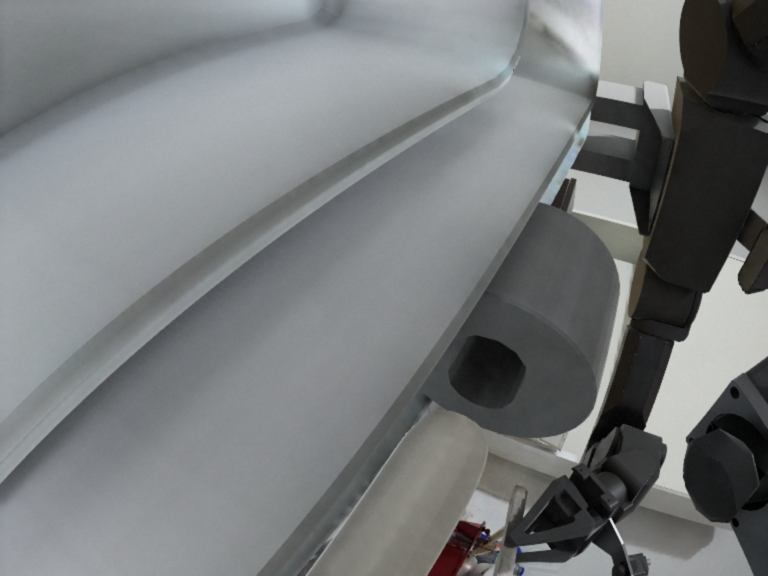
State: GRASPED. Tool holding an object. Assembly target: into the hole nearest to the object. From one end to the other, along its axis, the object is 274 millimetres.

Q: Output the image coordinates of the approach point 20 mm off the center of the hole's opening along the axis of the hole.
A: [442, 452]
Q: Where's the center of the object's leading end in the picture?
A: [460, 427]
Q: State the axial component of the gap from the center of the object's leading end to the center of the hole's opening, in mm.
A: 15
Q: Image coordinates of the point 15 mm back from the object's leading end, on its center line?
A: [422, 493]
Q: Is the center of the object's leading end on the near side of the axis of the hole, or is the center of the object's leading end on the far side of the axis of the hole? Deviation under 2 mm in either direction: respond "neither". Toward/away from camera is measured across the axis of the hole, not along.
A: near side
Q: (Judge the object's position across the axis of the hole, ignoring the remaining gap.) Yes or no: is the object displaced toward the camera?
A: Yes
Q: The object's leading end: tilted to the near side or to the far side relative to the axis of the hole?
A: near side
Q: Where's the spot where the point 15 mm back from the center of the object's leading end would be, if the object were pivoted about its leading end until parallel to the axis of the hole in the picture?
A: [423, 493]
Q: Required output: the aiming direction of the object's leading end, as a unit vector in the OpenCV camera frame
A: [0.53, -0.66, 0.54]
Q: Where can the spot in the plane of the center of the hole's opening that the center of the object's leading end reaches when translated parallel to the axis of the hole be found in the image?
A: [489, 371]
